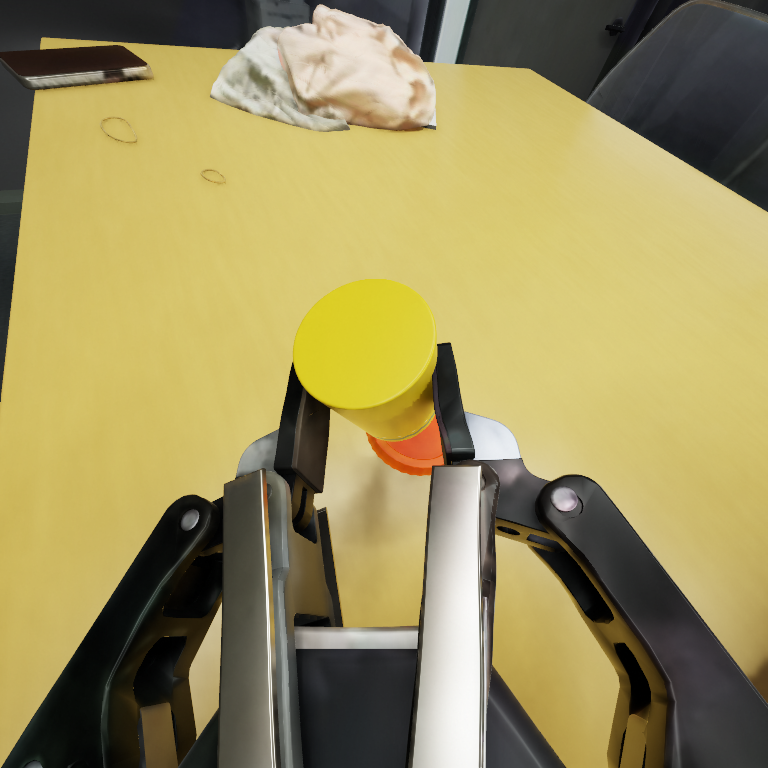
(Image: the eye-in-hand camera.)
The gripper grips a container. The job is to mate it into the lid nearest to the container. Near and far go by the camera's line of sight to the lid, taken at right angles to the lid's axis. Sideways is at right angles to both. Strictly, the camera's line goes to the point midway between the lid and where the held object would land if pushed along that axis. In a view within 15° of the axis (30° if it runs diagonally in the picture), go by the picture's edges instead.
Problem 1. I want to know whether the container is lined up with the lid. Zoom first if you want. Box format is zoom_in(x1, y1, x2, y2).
zoom_in(260, 310, 560, 610)
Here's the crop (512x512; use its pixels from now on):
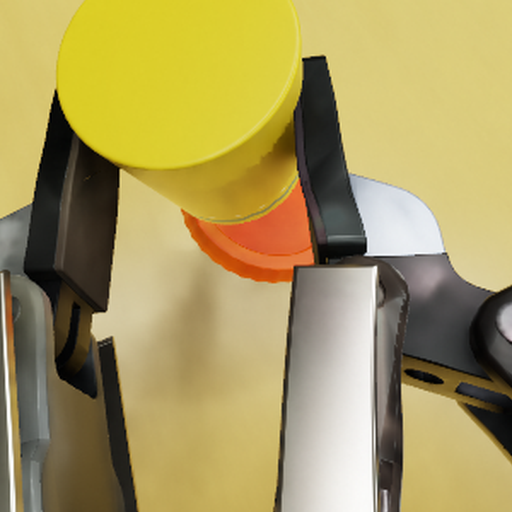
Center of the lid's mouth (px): (270, 189)
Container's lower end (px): (231, 153)
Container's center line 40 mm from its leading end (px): (187, 74)
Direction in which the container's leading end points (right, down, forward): [0.23, 0.39, 0.89]
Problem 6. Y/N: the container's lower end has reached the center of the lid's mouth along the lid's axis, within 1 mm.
No
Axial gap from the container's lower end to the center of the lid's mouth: 28.1 mm
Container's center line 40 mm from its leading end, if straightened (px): (270, 36)
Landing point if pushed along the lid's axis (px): (213, 208)
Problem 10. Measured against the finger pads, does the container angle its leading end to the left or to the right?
Right
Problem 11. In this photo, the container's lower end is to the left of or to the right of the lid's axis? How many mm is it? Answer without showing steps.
Left, 12.6 mm
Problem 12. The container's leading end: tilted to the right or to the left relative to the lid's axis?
Right
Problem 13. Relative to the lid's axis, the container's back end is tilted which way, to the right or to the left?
Left
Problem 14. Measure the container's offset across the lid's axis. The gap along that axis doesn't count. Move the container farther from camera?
Yes
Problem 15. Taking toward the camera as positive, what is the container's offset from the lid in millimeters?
12.7 mm
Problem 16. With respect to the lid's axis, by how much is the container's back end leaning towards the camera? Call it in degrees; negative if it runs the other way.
+19
